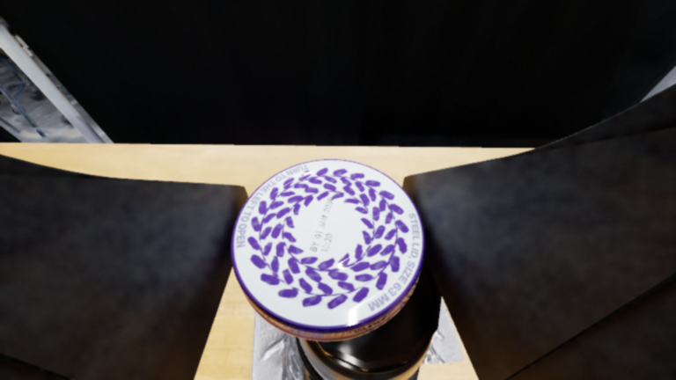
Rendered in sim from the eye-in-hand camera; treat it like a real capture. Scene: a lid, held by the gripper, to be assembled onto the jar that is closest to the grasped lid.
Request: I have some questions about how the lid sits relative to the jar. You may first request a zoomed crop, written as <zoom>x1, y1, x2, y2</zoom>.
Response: <zoom>160, 40, 500, 380</zoom>
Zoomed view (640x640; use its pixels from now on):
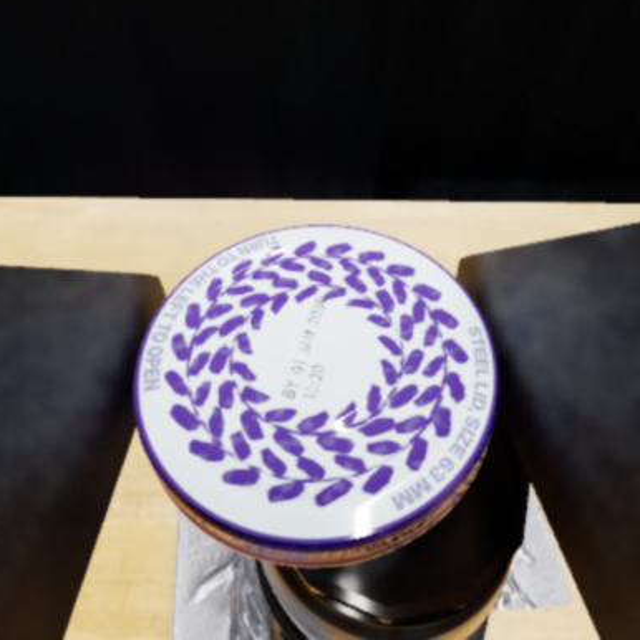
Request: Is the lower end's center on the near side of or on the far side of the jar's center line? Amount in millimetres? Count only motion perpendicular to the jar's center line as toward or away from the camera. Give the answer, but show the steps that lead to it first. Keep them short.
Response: Lower end at [318, 372], jar at [391, 454]
Gap along the axis ≈ 22.7 mm
Pushed straight on, it lands at [321, 419]
Its miss has a component of 28.6 px to the far side
Scale that way ≈ 4.3 px/mm
Offset = 28.6 / 4.3 = 6.7 mm
Final answer: far side, 6.7 mm
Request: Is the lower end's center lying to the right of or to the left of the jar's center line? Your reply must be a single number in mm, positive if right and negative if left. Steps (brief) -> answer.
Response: Lower end at [318, 372], jar at [391, 454]
Gap along the axis ≈ 22.7 mm
Pushed straight on, it lands at [321, 419]
Its miss has a component of 72.2 px left
Scale that way ≈ 4.42 px/mm
Offset = 72.2 / 4.42 = 16.3 mm
Final answer: -16.3
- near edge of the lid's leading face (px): [292, 567]
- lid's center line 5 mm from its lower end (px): [317, 359]
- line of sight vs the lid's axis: 29°
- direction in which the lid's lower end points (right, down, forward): [0.01, 0.63, 0.77]
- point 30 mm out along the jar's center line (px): [406, 394]
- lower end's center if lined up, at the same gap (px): [401, 411]
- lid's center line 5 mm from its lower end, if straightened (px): [317, 359]
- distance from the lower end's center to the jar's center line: 17.6 mm
